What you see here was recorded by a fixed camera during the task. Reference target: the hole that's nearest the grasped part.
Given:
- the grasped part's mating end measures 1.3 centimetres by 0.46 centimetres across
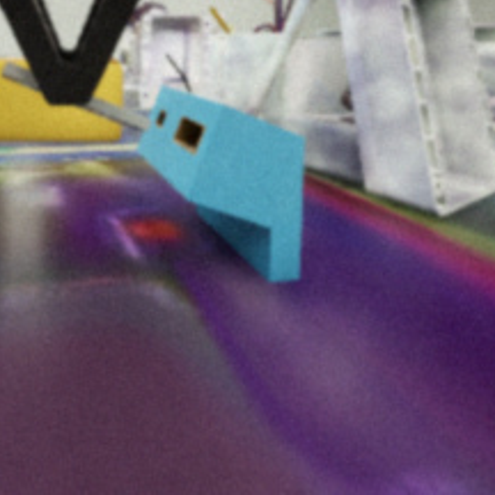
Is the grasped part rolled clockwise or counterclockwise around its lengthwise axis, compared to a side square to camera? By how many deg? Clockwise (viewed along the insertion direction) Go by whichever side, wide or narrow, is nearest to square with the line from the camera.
Can't tell exactly from this view: somewhere between 2° counterclockwise and 33° counterclockwise. A closer look or another angle would help.
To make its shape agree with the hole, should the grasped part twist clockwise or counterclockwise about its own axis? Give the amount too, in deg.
Unclear from this view: probably between 28° clockwise and 3° counterclockwise. I'd look again from closer, or from another side.
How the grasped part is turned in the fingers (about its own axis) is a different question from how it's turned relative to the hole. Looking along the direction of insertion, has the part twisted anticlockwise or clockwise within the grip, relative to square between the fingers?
anticlockwise
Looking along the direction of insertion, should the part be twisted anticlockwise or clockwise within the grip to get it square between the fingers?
clockwise
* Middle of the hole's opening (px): (188, 134)
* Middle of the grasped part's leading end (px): (143, 125)
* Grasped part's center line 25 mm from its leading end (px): (82, 100)
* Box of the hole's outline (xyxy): [174, 117, 204, 153]
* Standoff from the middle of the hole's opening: 17.7 mm
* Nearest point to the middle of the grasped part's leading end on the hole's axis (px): (147, 118)
